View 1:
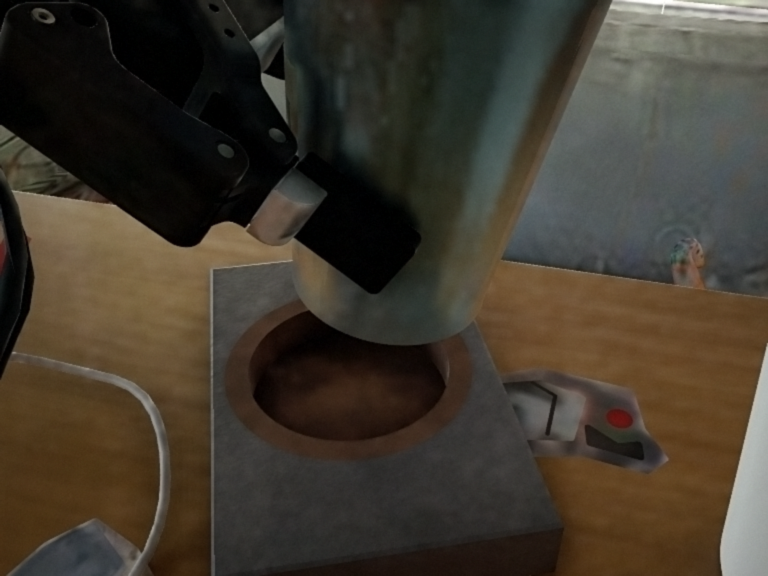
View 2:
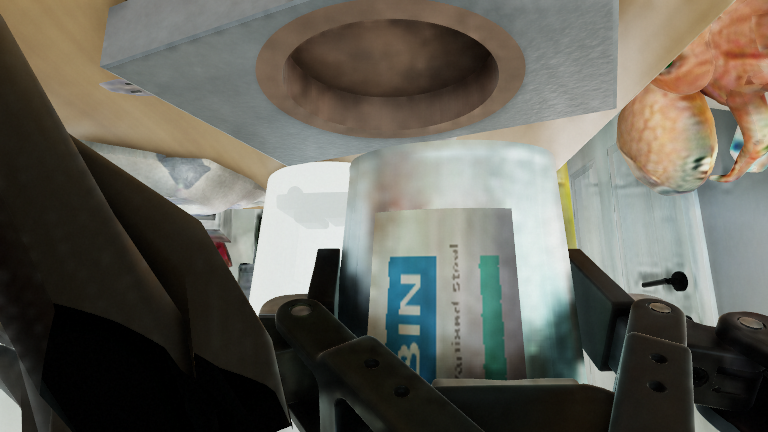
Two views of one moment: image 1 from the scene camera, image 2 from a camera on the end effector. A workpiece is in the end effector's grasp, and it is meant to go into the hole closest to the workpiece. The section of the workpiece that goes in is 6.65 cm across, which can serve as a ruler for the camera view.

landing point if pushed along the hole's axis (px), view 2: (447,99)
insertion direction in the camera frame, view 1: [0.01, 0.80, 0.60]
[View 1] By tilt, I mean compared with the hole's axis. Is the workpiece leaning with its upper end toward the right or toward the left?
Its upper end is leaning toward the right.
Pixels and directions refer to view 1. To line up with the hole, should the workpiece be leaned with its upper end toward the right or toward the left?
Its upper end should be leaned toward the left.
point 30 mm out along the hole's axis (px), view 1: (346,293)
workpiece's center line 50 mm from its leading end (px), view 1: (413,147)
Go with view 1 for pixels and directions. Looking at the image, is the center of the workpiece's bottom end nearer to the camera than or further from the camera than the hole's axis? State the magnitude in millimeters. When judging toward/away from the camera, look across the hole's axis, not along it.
further, 16.1 mm
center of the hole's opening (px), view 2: (390,86)
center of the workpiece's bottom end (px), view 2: (449,164)
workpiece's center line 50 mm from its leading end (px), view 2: (453,321)
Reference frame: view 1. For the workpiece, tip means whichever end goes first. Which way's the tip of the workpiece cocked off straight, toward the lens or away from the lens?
Away
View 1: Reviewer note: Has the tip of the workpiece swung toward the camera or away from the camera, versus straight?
The tip has swung 2.1° away from the camera.
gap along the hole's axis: 23.1 mm
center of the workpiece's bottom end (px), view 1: (388,279)
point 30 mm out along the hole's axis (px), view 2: (390,176)
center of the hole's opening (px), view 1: (349,364)
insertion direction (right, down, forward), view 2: [0.00, -0.97, 0.25]
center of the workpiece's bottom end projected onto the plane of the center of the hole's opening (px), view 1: (389,332)
